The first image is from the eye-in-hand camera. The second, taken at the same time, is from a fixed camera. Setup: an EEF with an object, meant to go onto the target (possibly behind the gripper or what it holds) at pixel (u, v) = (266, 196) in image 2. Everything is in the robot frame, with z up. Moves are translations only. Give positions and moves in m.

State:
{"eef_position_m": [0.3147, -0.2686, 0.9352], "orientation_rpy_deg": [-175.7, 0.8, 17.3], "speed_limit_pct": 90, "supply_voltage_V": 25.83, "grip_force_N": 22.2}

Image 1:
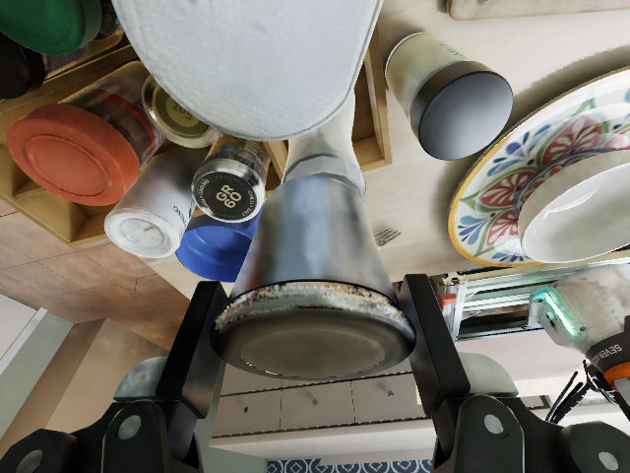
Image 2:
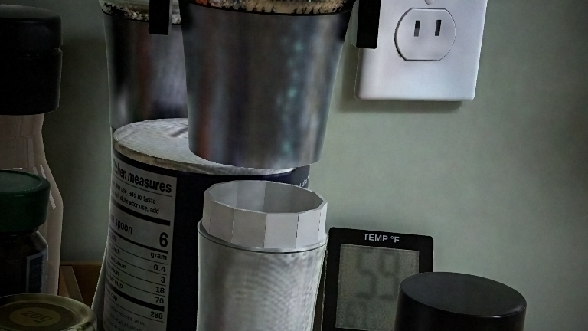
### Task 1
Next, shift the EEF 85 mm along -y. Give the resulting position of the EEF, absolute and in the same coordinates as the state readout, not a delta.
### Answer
[0.3147, -0.3536, 0.9352]
